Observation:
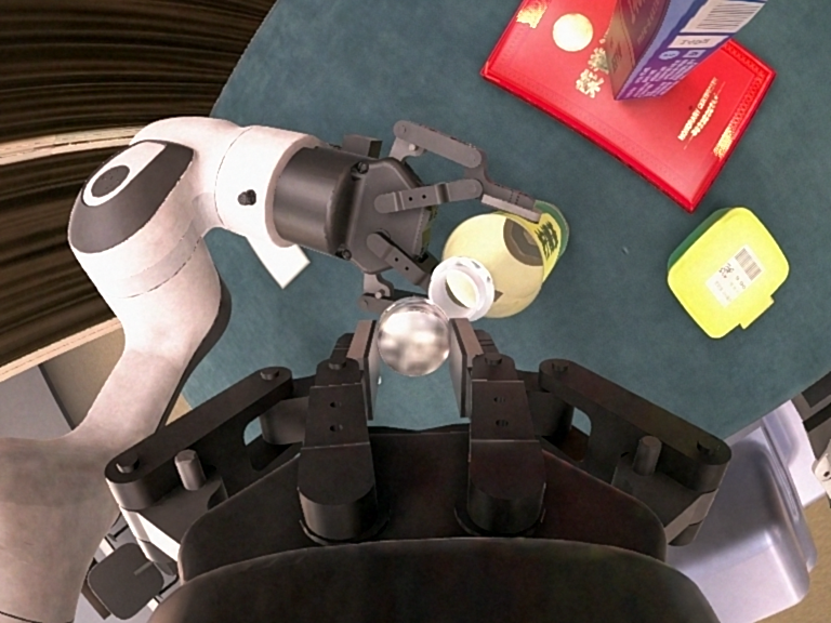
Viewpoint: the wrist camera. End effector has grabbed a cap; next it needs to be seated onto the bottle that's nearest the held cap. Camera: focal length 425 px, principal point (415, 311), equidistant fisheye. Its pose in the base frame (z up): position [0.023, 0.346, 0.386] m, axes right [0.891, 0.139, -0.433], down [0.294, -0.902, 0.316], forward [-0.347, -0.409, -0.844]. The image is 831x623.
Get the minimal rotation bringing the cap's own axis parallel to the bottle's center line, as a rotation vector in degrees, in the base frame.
[7, -25, 0]
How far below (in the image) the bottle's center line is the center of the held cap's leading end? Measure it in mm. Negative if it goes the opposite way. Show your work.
Leading end at (413, 331), bottle at (453, 296)
Gap along the axis ≈ 35.1 mm
Pushed straight on, it lands at (447, 304)
Its miss has a component of 8.8 px toward the bottom of the picture
Scale that way ≈ 2.08 px/mm
Offset = 8.8 / 2.08 = 4.2 mm
Final answer: 4.2
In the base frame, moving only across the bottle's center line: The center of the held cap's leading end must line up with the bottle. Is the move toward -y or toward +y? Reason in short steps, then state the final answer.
Move to the right ≈ 2.7 mm, along [0.99, 0.15, 0.00]
Move toward the bottom of the picture ≈ -4.2 mm, along [0.15, -0.99, 0.00]
y: 2.7 × 0.15 + -4.2 × -0.99 = 4.6 mm
Final answer: +y
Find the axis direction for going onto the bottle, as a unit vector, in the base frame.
[0.00, 0.00, -1.00]
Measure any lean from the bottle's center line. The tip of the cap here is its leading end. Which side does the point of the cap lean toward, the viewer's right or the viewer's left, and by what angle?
The viewer's left, 26°
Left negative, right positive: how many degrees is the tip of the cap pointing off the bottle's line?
-26°
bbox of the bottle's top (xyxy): [428, 269, 479, 322]
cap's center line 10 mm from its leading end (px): (414, 341)
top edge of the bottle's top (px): (453, 269)
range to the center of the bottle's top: 19.2 cm
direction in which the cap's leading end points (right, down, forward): [-0.01, -0.30, 0.96]
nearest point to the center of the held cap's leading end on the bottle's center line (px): (420, 322)
